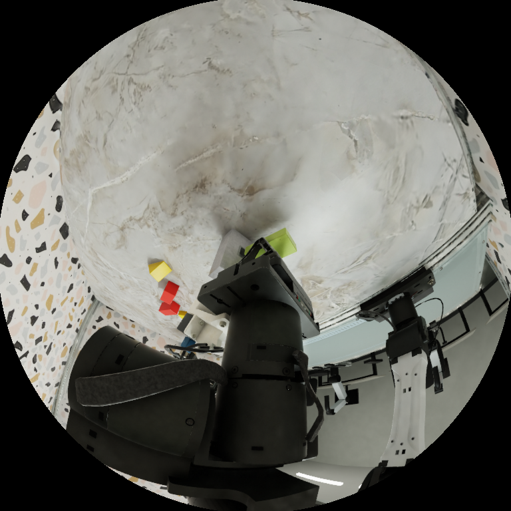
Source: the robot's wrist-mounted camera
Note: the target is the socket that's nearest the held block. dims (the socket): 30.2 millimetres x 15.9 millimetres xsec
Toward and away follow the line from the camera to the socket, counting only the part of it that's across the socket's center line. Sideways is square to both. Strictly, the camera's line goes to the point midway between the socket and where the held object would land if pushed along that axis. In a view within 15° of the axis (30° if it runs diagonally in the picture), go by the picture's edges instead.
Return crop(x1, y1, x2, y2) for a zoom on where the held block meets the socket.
crop(210, 190, 310, 290)
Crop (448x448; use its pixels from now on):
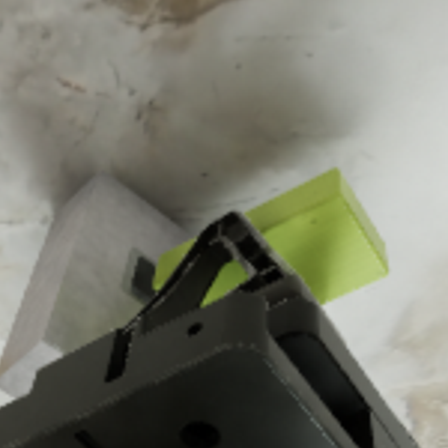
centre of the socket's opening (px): (173, 299)
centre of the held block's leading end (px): (183, 305)
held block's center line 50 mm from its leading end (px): (337, 233)
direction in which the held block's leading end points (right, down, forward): [-0.83, 0.39, 0.40]
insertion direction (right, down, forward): [-0.66, 0.48, 0.57]
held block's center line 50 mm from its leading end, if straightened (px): (311, 212)
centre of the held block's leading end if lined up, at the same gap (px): (184, 291)
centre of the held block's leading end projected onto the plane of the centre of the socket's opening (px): (172, 313)

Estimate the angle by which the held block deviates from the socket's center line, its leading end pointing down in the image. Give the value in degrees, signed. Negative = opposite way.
-10

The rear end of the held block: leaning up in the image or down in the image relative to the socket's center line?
down

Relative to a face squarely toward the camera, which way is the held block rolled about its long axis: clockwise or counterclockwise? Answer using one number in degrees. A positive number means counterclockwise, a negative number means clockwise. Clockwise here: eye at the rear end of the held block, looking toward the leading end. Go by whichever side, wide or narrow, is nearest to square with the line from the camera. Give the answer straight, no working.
31

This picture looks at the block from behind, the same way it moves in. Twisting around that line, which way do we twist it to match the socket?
Counterclockwise.

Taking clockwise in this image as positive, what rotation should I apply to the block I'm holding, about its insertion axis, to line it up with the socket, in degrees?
-5°

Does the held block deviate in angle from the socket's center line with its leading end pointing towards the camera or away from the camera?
towards
